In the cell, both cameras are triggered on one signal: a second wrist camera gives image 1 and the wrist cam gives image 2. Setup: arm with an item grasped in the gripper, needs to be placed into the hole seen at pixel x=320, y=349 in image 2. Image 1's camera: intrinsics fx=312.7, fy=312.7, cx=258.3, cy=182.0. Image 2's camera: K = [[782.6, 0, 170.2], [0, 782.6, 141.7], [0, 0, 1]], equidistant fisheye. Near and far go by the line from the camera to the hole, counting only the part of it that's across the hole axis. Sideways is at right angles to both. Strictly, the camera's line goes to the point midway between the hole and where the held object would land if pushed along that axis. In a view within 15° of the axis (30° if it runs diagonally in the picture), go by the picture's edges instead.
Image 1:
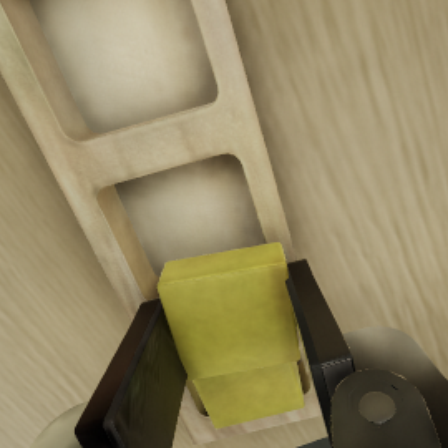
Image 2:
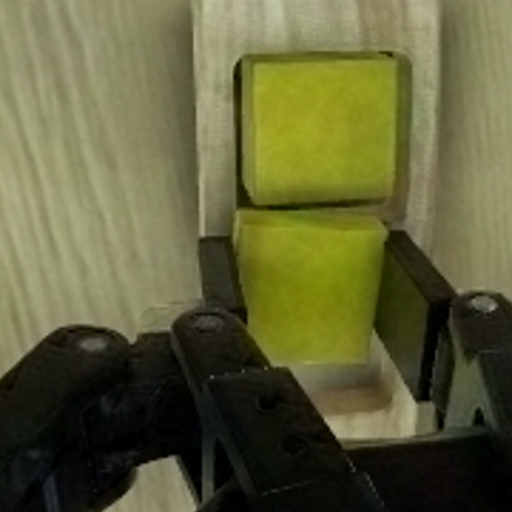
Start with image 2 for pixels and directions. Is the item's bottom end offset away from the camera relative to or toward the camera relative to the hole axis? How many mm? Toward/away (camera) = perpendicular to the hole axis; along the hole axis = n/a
21.5 mm toward
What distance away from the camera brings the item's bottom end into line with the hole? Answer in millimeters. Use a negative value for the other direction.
21.5
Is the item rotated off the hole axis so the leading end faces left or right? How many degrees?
1° right
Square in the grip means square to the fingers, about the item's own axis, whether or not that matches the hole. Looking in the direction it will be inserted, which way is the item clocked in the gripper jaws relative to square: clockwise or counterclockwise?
Clockwise
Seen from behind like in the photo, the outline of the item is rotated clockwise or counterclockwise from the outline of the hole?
clockwise
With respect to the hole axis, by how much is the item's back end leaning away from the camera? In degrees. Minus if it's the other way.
-1
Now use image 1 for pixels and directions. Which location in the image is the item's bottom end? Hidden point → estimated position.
(233, 297)
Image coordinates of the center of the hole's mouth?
(189, 234)
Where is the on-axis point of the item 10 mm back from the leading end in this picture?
(233, 324)
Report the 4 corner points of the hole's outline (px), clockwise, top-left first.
(91, 190), (238, 149), (275, 273), (147, 306)
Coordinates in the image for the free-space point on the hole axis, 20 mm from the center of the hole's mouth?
(173, 279)
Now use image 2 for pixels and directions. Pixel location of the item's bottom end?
(298, 278)
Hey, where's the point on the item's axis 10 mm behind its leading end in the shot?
(307, 296)
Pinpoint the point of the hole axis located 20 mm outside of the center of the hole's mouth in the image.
(341, 391)
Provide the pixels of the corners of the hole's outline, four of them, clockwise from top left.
(237, 280), (405, 268), (392, 409), (237, 424)
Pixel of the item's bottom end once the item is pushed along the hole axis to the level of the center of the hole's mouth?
(294, 271)
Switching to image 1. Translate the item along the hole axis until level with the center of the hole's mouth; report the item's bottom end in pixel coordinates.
(233, 288)
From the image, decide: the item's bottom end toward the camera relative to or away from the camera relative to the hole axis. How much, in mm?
15.6 mm away
